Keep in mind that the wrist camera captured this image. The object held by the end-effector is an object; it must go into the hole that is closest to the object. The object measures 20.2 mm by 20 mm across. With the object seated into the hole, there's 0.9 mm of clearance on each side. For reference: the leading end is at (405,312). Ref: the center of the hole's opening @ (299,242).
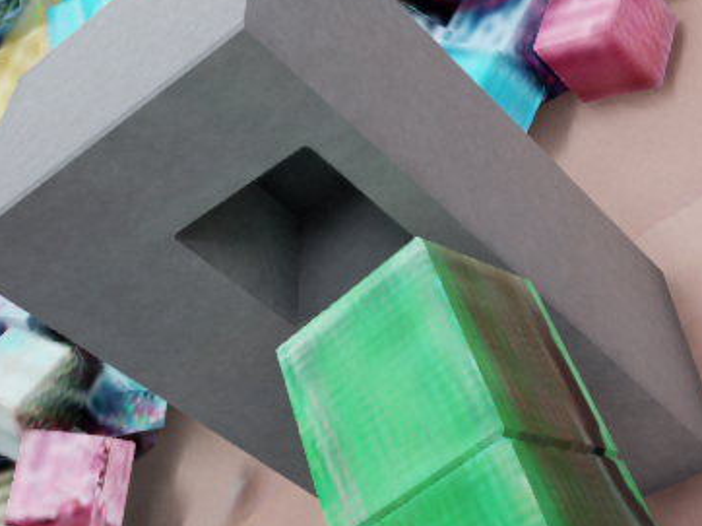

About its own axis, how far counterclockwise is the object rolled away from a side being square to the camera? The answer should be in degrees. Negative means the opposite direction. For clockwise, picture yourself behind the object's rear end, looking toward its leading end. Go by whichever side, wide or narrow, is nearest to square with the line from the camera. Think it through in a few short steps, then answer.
Across its leading end, its midline runs from (338,364) to (477,256)
Square to the camera, that would run from (314,349) to (495,275)
So it's rolled about 30° counterclockwise
Answer: 30
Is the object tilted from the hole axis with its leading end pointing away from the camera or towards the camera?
towards
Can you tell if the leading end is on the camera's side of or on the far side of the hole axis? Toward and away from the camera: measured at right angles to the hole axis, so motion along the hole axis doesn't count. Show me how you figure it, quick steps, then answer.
Leading end at (405,312), hole at (299,242)
Gap along the axis ≈ 16.5 mm
Pushed straight in, it lands at (398,202)
Its miss has a component of 39.8 px towards the camera
Scale that way ≈ 6.11 px/mm
Offset = 39.8 / 6.11 = 6.5 mm
Answer: camera's side
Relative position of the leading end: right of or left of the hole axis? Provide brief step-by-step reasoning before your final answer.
Leading end at (405,312), hole at (299,242)
Gap along the axis ≈ 16.5 mm
Pushed straight in, it lands at (398,202)
Its miss has a component of 98.8 px right
Scale that way ≈ 8.41 px/mm
Offset = 98.8 / 8.41 = 11.7 mm
Answer: right
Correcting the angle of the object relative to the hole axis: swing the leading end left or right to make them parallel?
right
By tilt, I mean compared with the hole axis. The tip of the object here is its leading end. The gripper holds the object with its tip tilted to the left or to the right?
The tip is tilted to the left.
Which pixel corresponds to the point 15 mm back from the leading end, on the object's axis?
(460,449)
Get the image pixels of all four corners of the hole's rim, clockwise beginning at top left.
(171,236), (306,143), (426,248), (294,327)
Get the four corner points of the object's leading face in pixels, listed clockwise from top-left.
(272,349), (416,232), (531,278), (397,378)
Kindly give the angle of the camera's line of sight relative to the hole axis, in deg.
45°
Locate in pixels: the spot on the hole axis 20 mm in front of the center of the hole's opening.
(292,381)
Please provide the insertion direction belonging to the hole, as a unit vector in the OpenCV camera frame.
[0.00, -0.58, 0.82]
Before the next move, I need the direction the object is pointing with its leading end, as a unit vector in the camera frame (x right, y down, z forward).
[-0.29, -0.68, 0.67]
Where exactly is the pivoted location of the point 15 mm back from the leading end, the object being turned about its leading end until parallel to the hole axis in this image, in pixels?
(414,441)
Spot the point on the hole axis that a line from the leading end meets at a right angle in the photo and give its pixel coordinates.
(294,353)
